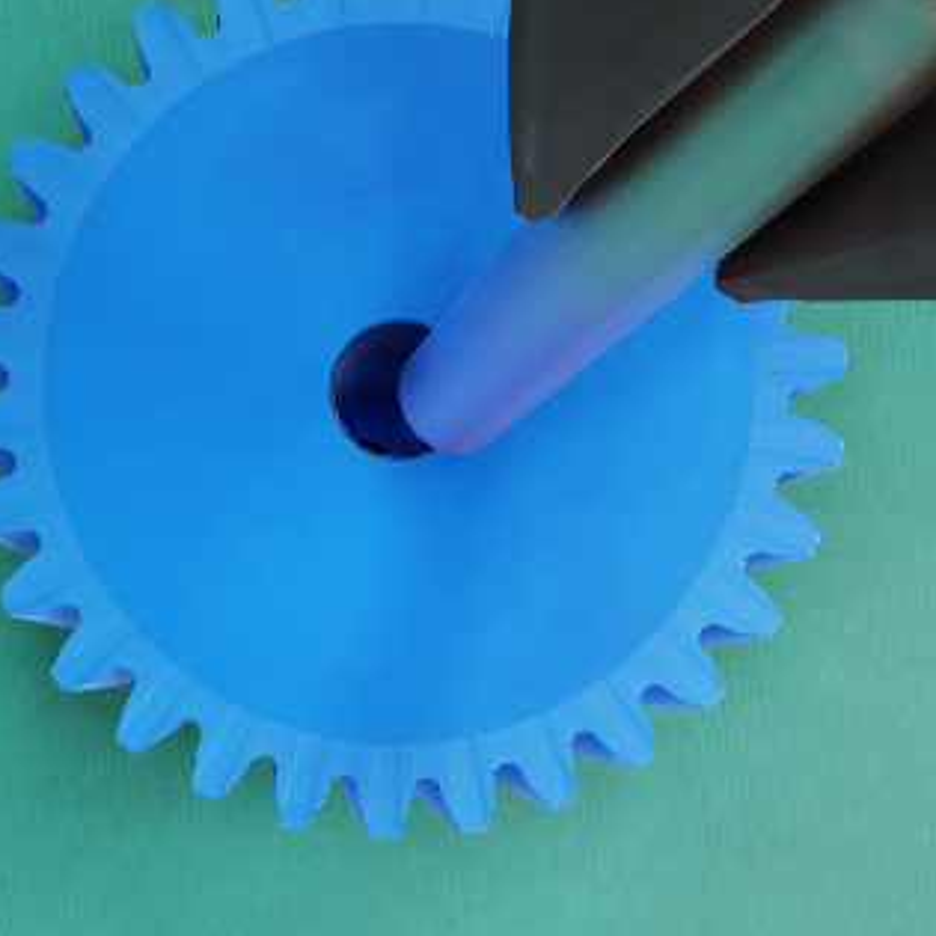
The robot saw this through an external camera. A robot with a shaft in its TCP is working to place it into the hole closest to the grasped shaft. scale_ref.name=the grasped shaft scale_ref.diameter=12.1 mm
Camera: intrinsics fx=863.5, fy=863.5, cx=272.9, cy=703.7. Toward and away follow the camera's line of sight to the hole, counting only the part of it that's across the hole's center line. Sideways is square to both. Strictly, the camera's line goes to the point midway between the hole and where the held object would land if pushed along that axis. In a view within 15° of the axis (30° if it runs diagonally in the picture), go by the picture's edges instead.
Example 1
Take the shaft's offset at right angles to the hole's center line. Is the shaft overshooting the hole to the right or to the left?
right
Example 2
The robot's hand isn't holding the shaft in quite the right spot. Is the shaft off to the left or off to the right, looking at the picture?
It's off to the right.
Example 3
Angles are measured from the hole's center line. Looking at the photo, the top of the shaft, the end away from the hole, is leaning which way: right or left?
right
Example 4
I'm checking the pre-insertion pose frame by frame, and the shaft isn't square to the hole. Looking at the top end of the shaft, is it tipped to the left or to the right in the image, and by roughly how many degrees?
To the right, about 8°
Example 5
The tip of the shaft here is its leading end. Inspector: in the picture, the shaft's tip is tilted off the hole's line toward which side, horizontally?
Left
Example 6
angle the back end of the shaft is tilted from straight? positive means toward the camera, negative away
-13°
